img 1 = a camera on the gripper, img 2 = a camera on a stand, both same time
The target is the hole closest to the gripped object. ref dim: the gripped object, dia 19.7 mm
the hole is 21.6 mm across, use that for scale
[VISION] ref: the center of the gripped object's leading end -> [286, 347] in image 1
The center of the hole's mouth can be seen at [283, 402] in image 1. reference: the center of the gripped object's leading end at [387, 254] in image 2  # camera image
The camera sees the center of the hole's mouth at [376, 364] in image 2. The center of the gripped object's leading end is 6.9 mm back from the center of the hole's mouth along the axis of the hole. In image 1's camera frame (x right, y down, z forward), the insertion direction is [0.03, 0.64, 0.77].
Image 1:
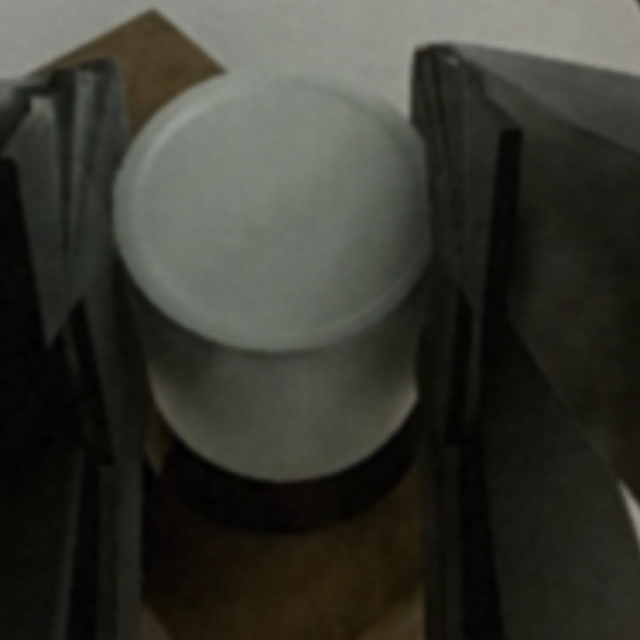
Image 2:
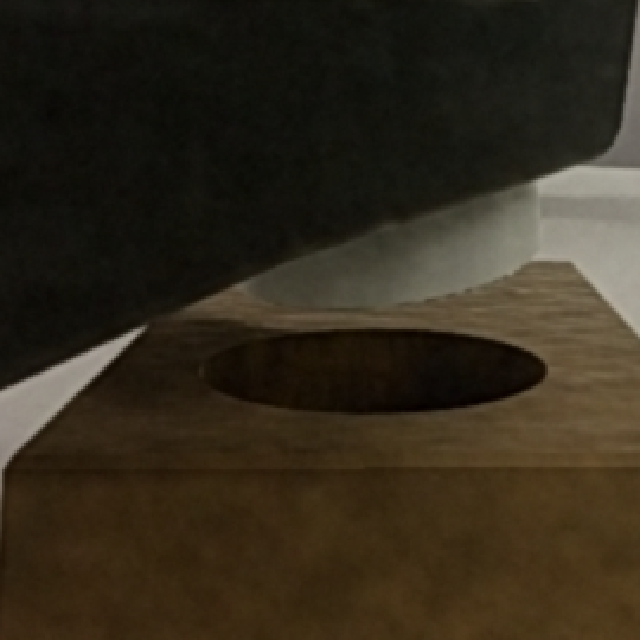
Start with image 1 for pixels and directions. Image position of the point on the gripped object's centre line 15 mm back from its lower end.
[280, 248]
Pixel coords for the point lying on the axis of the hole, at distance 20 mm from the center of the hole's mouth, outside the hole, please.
[270, 231]
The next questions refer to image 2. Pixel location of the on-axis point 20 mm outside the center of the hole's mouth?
[385, 47]
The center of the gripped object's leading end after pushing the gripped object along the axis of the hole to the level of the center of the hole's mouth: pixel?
[384, 365]
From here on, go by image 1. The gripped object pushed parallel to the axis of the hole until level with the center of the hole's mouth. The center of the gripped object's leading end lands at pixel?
[289, 399]
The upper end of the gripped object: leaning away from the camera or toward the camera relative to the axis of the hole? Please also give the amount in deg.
11° toward
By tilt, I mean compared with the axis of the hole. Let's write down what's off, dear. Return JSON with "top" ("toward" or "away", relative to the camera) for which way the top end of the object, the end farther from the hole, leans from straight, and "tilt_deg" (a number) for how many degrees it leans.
{"top": "toward", "tilt_deg": 11}
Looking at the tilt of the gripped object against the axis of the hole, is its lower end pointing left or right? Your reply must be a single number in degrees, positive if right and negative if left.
0
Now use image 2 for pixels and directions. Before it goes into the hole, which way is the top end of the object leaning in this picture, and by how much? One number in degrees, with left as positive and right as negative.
7°
